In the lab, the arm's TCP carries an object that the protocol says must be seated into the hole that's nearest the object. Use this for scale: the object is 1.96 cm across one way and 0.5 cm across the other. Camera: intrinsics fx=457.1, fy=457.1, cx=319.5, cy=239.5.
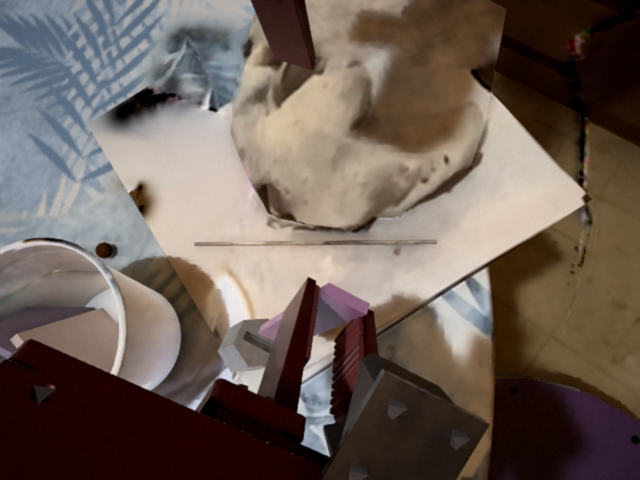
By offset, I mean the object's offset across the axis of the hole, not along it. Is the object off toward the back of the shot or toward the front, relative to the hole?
Toward the front
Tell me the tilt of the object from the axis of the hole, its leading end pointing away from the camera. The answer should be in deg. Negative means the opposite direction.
5
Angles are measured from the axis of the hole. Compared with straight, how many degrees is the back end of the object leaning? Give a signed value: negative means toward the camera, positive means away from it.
-5°
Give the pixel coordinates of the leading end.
(274, 336)
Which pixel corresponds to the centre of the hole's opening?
(258, 342)
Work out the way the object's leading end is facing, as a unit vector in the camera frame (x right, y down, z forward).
[-0.38, 0.33, 0.87]
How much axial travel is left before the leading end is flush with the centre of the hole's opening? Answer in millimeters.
30.8 mm
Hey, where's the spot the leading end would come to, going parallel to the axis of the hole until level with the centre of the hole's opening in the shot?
(256, 344)
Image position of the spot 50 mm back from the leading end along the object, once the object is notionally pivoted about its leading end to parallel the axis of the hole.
(311, 320)
